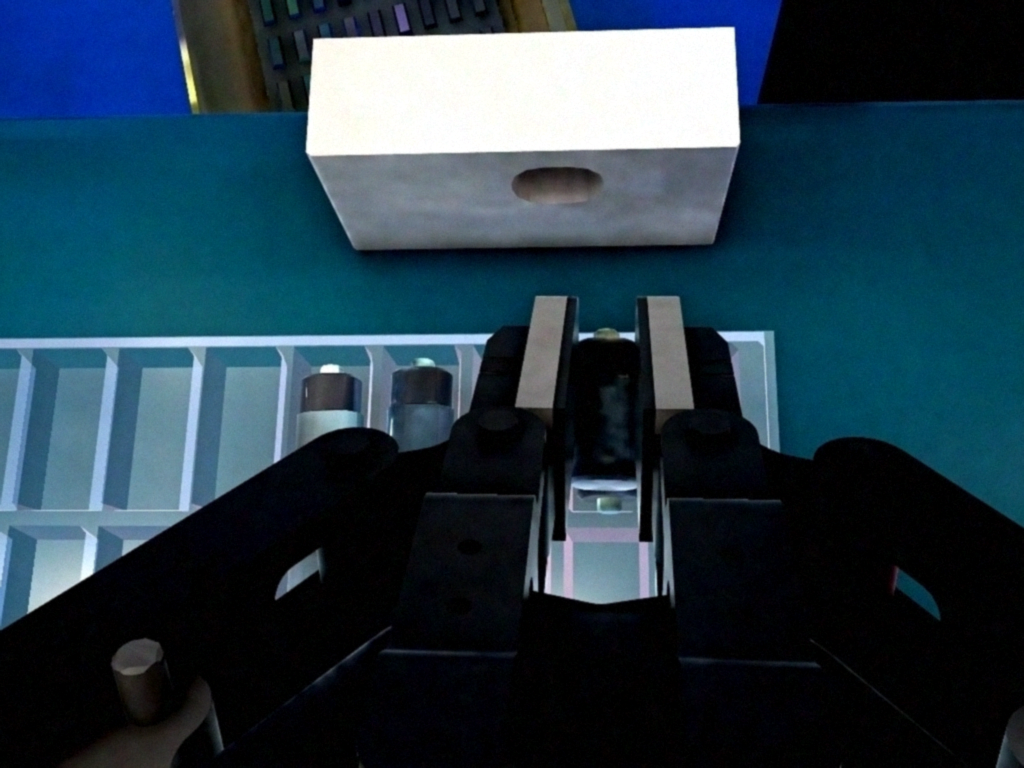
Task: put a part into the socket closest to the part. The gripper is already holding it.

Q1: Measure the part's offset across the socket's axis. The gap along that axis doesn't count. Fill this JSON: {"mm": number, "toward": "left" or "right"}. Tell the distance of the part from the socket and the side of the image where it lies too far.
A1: {"mm": 8, "toward": "right"}

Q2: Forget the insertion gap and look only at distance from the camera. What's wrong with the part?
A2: Too far from the camera.

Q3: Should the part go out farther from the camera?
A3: No

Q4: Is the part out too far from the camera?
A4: Yes
